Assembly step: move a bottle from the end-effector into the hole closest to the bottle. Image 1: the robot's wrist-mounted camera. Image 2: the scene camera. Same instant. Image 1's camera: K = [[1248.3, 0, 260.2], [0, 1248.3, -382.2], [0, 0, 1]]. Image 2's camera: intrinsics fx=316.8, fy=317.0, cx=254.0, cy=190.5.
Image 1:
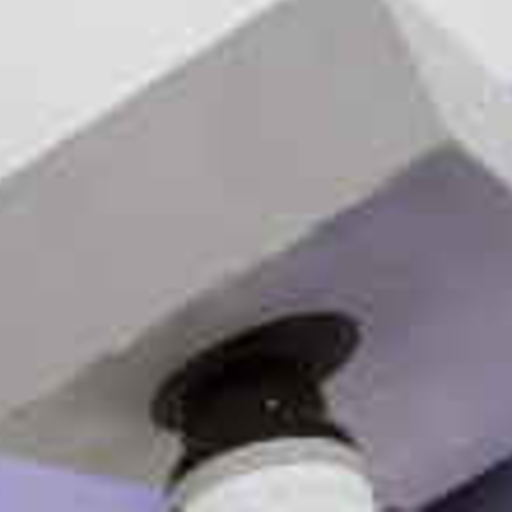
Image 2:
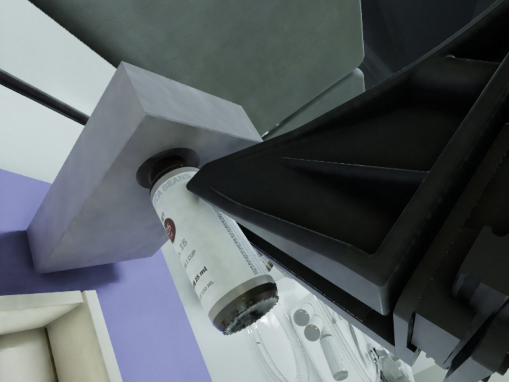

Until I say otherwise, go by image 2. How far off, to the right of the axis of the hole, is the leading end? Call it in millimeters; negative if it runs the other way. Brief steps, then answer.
Leading end at (169, 171), hole at (169, 169)
Gap along the axis ≈ 2.1 mm
Pushed straight in, it lands at (167, 168)
Its miss has a component of 0.8 px to the left
Scale that way ≈ 2.34 px/mm
Offset = 0.8 / 2.34 = 0.3 mm
Answer: -0.3
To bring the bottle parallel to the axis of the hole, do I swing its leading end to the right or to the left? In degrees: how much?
right, 4 deg
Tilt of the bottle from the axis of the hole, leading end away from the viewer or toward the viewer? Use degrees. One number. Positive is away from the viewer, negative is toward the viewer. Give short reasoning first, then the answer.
If it were straight, the bottle would be seen about 58° from end-on
It's seen about 48° from end-on
Its rear end leans 58 - 48 = 10° toward the viewer, so its leading end points away from the viewer
Answer: +10
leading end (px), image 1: (249, 395)
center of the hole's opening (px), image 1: (257, 374)
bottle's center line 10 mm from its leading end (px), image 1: (264, 483)
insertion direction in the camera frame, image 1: [-0.32, -0.59, 0.74]
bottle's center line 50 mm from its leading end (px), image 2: (222, 265)
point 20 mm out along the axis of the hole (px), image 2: (186, 207)
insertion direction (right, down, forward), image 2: [-0.46, -0.80, 0.39]
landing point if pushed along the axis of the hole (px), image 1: (244, 378)
